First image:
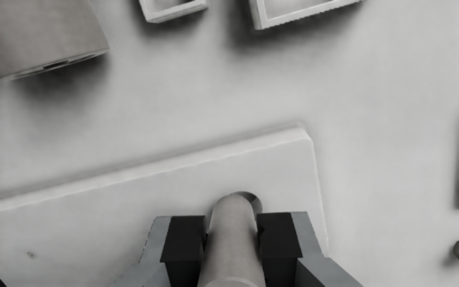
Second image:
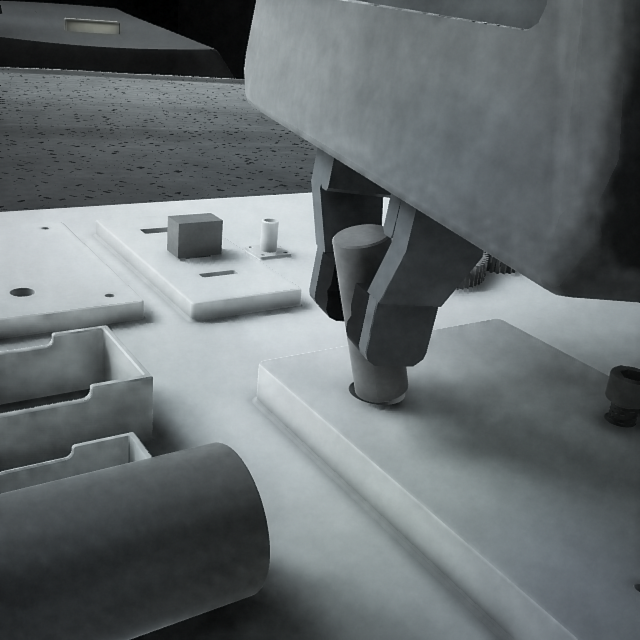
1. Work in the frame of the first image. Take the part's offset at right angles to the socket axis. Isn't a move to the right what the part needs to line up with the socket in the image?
Yes
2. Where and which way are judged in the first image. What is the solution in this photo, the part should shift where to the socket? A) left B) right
B
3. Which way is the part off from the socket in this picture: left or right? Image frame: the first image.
left
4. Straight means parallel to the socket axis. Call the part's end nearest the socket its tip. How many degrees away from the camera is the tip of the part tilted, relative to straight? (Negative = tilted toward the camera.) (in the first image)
15°
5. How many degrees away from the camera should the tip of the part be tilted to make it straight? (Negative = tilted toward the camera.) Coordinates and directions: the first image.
-15°
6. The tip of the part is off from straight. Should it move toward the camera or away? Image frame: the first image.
toward
